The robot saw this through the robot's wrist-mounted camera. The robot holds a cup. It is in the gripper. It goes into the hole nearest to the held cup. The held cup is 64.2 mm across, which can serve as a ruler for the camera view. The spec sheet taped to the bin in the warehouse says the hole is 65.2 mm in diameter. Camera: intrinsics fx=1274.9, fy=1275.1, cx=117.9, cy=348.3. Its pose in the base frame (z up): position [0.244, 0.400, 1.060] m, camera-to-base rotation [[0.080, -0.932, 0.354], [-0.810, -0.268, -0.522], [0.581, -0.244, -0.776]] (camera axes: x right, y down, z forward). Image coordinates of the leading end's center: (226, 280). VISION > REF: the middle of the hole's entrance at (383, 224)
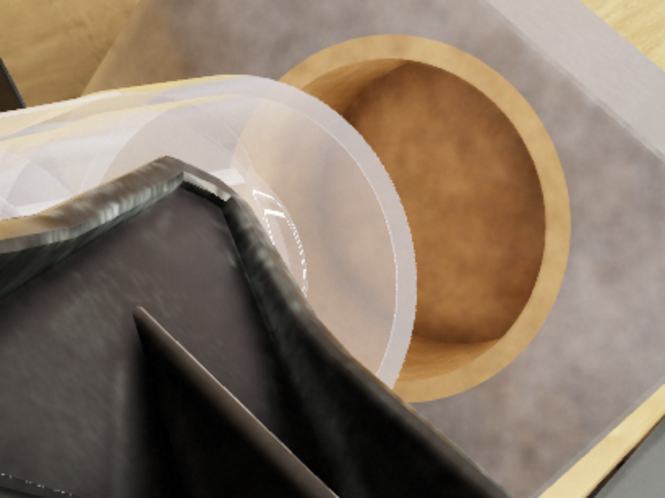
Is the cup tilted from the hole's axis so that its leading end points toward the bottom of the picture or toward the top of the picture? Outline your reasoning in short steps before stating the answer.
Leading end at (226, 280)
10 mm back along its center line: (192, 286)
If it were straight, that would be at (193, 291)
The difference has a component of 5.0 px toward the top of the picture
At about 6.53 px/mm, that's 5.0 / 6.53 = 0.8 mm
Its back end leans asin(0.8 / 10) = 5° that way, so its leading end points toward the bottom of the picture
Answer: Down

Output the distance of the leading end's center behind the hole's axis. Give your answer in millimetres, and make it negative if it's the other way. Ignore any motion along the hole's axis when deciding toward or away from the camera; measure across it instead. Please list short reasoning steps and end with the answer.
Leading end at (226, 280), hole at (383, 224)
Gap along the axis ≈ 66.4 mm
Pushed straight in, it lands at (396, 224)
Its miss has a component of 12.6 px toward the viewer
Scale that way ≈ 4.63 px/mm
Offset = 12.6 / 4.63 = 2.7 mm
Answer: -2.7

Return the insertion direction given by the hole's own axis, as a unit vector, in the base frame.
[0.52, -0.82, -0.22]

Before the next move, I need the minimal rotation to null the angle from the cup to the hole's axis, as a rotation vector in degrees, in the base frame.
[-1, -2, 4]

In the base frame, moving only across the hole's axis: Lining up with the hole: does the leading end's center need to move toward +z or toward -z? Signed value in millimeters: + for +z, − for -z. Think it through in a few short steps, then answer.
Move toward the bottom of the picture ≈ -0.8 mm, along [-0.85, -0.52, -0.07]
Move away from the viewer ≈ 2.7 mm, along [-0.06, 0.23, -0.97]
z: -0.8 × -0.07 + 2.7 × -0.97 = -2.6 mm
Answer: -2.6

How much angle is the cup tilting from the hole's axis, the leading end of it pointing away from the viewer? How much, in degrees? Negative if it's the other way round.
1

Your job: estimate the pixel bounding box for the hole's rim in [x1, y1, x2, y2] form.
[242, 58, 545, 381]

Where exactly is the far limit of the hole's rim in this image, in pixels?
(251, 268)

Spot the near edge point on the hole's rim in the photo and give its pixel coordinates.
(537, 173)

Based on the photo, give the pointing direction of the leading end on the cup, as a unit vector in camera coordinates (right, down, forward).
[0.58, -0.13, 0.80]

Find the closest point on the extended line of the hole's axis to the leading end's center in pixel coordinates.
(211, 280)

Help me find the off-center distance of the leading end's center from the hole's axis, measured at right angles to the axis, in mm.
2.8 mm
